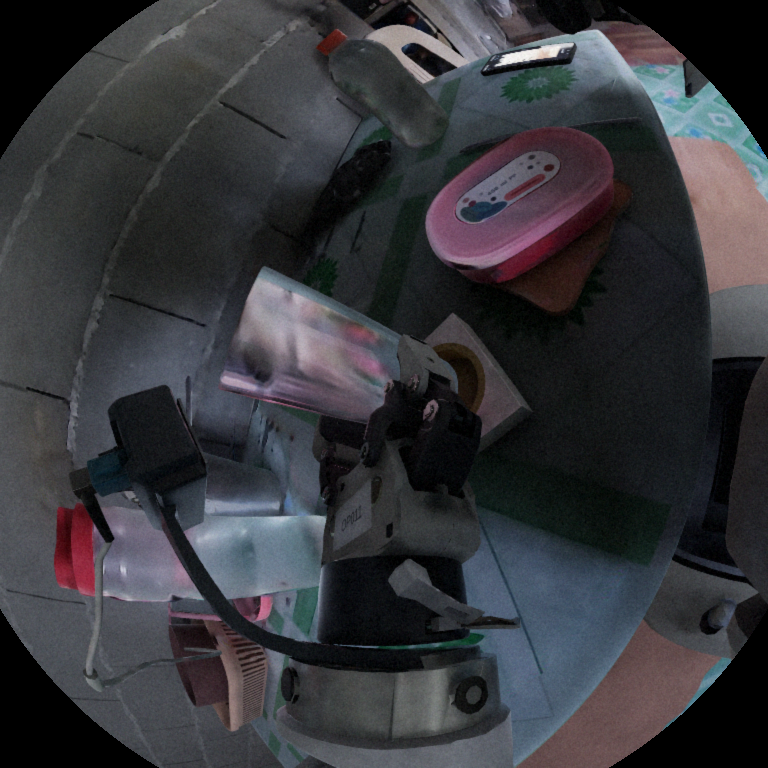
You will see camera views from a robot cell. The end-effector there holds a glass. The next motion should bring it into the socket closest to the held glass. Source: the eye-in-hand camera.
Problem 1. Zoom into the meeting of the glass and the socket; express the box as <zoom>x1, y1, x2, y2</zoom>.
<zoom>150, 260, 480, 590</zoom>
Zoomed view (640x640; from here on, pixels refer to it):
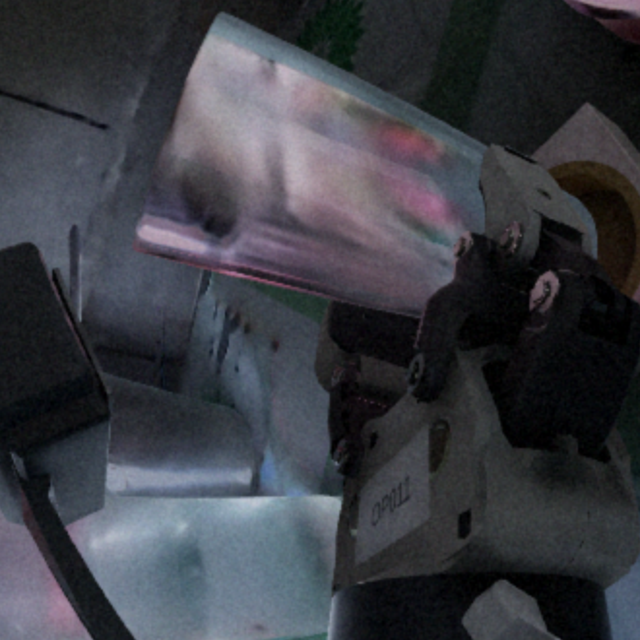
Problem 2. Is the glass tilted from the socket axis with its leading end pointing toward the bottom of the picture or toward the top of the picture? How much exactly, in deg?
Down, 1°
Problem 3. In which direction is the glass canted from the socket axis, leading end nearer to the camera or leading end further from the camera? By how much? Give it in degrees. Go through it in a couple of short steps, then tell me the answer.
If it were straight, the glass would be seen about 36° from end-on
It's seen about 53° from end-on
Its back end leans 53 - 36 = 17° further from the camera, so its leading end points nearer to the camera
=> Nearer, 17°
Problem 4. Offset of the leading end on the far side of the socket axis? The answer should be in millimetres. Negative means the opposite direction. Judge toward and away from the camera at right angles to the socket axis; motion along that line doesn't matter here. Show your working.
Leading end at x=548, y=267, socket at x=567, y=247
Gap along the axis ≈ 12.2 mm
Pushed straight in, it lands at x=566, y=273
Its miss has a component of 8.4 px nearer to the camera
Scale that way ≈ 2.2 px/mm
Offset = 8.4 / 2.2 = 3.8 mm
=> -3.8
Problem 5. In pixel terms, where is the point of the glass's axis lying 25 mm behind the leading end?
x=492, y=246
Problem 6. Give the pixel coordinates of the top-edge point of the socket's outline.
x=592, y=175
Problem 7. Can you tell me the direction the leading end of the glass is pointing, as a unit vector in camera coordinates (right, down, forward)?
[0.84, 0.30, 0.46]
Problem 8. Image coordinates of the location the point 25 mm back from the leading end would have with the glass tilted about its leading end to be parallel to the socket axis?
x=506, y=252
